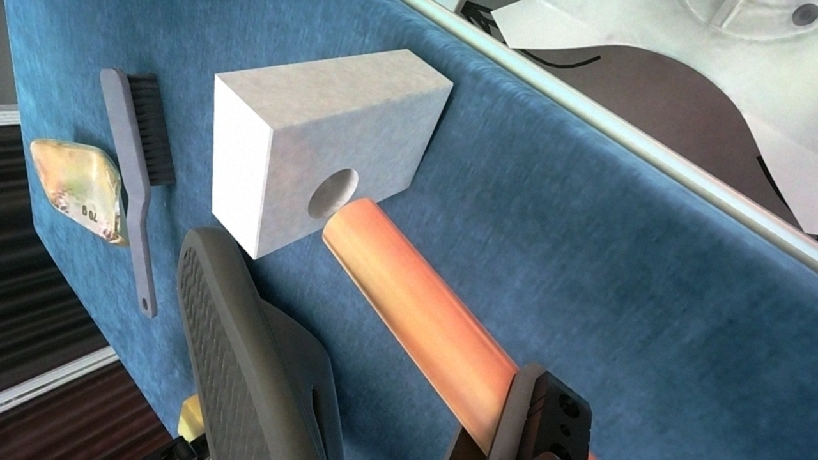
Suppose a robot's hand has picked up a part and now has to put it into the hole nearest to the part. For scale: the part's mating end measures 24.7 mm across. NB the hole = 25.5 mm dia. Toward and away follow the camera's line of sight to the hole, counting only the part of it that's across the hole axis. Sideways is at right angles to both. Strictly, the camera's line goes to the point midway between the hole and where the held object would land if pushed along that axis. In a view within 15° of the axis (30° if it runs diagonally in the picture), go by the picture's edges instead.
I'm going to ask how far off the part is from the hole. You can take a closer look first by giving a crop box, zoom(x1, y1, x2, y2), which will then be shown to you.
zoom(220, 80, 600, 460)
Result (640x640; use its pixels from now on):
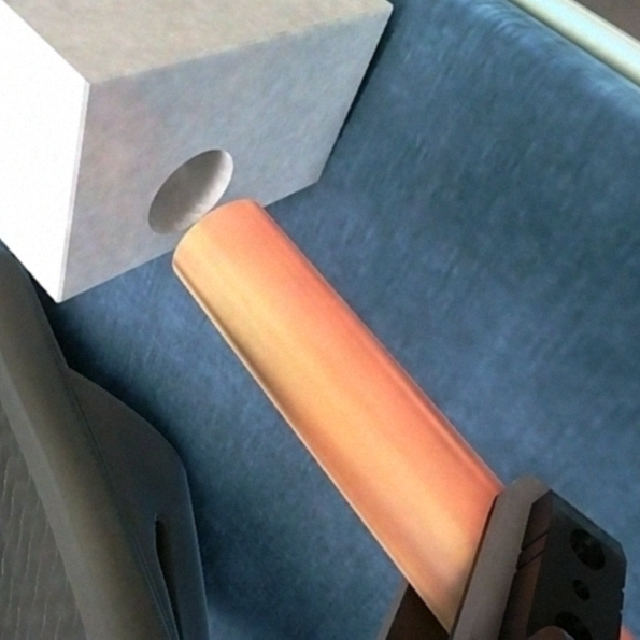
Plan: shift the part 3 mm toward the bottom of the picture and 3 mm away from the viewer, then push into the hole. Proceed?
Not yet. That move goes the wrong way. Tilt the part's back end 6° toward the top of the picture and 2° away from the viewer, pivoting on its leading end. Move the part 3 mm toward the top of the picture and 3 mm away from the viewer. Then slide it straight in.
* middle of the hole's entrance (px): [192, 193]
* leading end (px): [217, 237]
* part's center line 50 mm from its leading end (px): [356, 409]
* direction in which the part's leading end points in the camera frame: [-0.61, -0.70, 0.36]
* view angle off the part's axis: 63°
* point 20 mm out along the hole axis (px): [248, 247]
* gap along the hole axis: 14 mm
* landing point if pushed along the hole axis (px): [177, 198]
